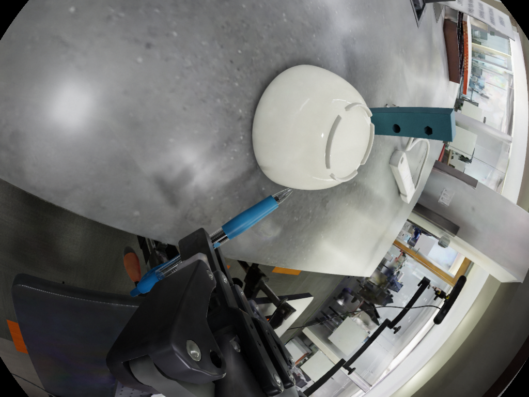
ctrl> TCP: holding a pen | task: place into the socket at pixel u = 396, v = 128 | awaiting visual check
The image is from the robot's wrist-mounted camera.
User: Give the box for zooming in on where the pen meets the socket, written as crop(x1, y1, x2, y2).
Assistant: crop(200, 0, 460, 260)
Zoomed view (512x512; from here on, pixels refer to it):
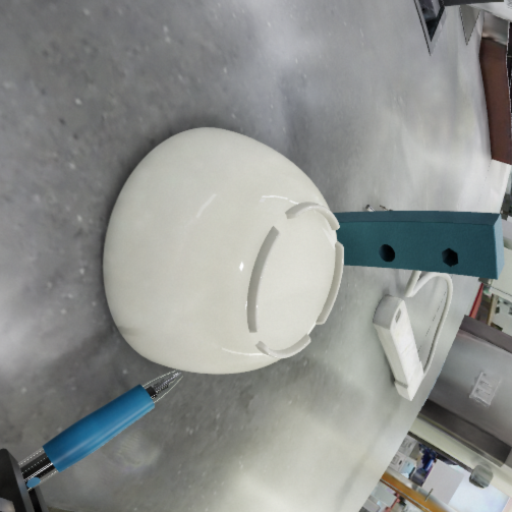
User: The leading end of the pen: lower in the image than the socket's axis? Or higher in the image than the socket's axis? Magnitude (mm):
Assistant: higher, 13.9 mm
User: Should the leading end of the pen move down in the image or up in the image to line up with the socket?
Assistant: down
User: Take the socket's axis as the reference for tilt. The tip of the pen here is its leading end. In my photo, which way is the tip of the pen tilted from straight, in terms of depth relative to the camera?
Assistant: Toward the camera
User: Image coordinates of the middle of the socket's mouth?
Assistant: (386, 253)
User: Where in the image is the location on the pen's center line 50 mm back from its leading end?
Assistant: (61, 452)
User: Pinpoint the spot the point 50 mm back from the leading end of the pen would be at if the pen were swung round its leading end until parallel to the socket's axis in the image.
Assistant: (64, 455)
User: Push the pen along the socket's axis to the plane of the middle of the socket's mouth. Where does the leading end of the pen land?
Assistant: (374, 231)
